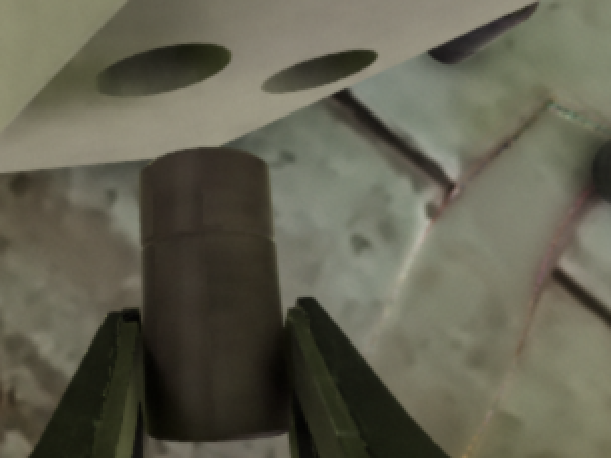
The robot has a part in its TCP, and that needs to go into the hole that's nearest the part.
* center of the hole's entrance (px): (162, 73)
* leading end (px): (203, 169)
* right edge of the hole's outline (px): (232, 57)
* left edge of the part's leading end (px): (138, 174)
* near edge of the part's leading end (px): (201, 143)
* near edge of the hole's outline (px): (156, 48)
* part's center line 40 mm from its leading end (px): (217, 417)
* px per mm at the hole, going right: 5.8
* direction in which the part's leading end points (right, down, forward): [-0.04, -0.97, 0.25]

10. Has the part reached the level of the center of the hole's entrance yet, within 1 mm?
no
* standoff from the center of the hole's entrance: 17.7 mm
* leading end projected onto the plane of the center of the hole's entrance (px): (181, 68)

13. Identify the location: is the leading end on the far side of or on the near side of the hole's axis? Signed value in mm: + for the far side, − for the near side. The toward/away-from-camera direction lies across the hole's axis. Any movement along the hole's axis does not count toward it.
0.0

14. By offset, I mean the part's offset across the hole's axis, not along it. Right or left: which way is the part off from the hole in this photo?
It's off to the right.

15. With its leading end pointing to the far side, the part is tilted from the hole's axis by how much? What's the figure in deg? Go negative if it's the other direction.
13

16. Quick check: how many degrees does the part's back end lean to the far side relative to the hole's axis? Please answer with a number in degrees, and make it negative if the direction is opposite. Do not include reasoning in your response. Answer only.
-13

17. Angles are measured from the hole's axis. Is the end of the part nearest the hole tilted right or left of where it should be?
right
